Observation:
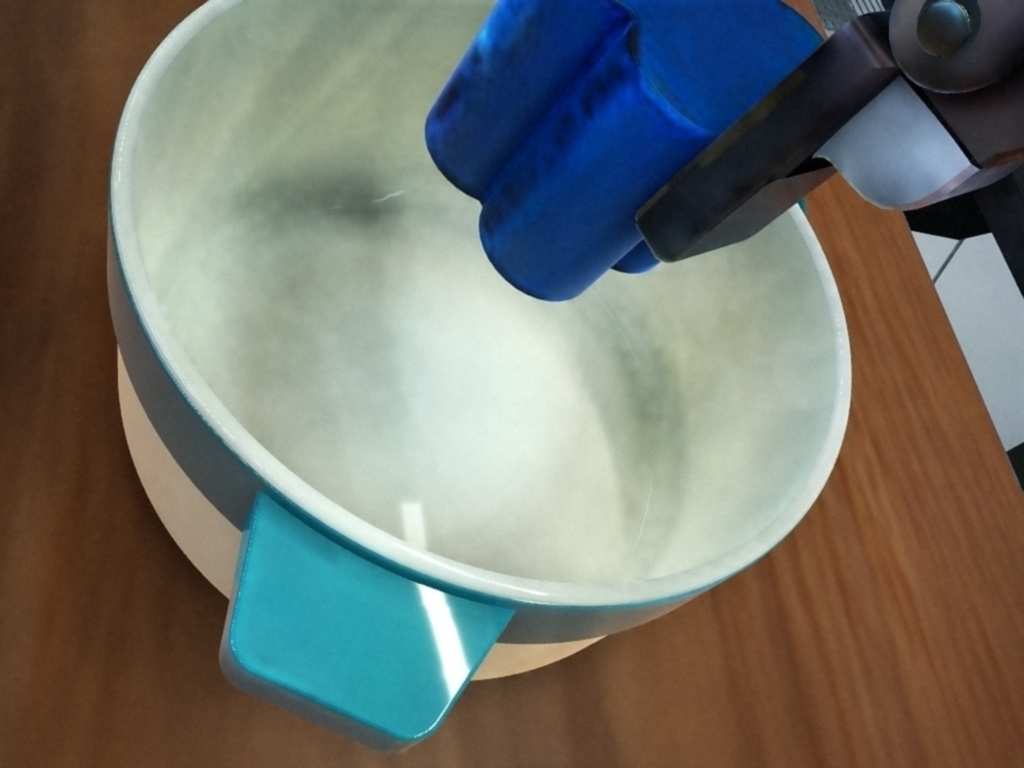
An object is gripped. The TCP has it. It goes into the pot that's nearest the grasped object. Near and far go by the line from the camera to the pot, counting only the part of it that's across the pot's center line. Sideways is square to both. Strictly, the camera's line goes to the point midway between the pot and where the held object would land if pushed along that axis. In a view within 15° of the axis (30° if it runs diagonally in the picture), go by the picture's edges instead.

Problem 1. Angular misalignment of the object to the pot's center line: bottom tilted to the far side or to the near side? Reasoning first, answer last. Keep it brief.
If it were straight, the object would be seen about 50° from end-on
It's seen about 47° from end-on
Its top leans 50 - 47 = 3° to the near side, so its bottom points to the far side
Final answer: Far side
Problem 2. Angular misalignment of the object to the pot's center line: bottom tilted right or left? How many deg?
Left, 8°
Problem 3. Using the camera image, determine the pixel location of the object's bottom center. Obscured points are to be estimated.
[550, 186]
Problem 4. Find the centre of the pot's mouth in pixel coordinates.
[529, 222]
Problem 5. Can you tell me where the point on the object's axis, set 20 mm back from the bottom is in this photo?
[621, 106]
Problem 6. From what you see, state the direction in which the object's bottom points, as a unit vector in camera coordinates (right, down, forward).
[-0.46, 0.38, 0.80]
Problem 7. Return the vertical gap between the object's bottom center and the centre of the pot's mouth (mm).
5.9 mm
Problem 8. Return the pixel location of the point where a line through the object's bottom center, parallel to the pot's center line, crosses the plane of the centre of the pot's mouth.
[535, 211]
